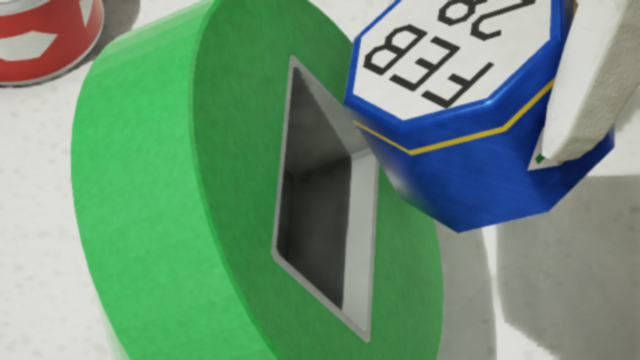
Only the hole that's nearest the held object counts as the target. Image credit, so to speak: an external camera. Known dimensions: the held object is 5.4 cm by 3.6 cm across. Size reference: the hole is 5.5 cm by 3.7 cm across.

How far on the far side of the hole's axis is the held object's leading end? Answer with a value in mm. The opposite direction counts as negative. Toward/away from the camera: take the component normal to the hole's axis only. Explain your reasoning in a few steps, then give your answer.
Leading end at [377, 120], hole at [329, 196]
Gap along the axis ≈ 10.3 mm
Pushed straight in, it lands at [341, 134]
Its miss has a component of 32.7 px to the far side
Scale that way ≈ 1.91 px/mm
Offset = 32.7 / 1.91 = 17.1 mm
=> +17.1
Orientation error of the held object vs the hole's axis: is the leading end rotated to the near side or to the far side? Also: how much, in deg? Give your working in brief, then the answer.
If it were straight, the held object would be seen about 65° from end-on
It's seen about 70° from end-on
Its rear end leans 70 - 65 = 5° to the far side, so its leading end points to the near side
=> near side, 5°
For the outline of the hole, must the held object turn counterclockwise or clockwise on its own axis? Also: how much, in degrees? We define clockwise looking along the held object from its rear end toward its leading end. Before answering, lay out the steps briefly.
Across its leading end, its midline runs from [345, 68] to [407, 170]
Matched to the hole, that would run from [345, 75] to [407, 163]
So it's rolled about 7° clockwise
=> counterclockwise, 7°
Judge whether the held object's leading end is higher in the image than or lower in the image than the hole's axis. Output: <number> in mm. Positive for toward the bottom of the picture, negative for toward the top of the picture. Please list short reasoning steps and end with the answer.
Leading end at [377, 120], hole at [329, 196]
Gap along the axis ≈ 10.3 mm
Pushed straight in, it lands at [341, 134]
Its miss has a component of 54.9 px toward the top of the picture
Scale that way ≈ 4.17 px/mm
Offset = 54.9 / 4.17 = 13.2 mm
=> -13.2
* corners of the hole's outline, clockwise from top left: [293, 63], [376, 149], [366, 333], [275, 251]
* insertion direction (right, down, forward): [-0.83, 0.30, 0.47]
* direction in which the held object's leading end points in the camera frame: [-0.89, 0.23, 0.38]
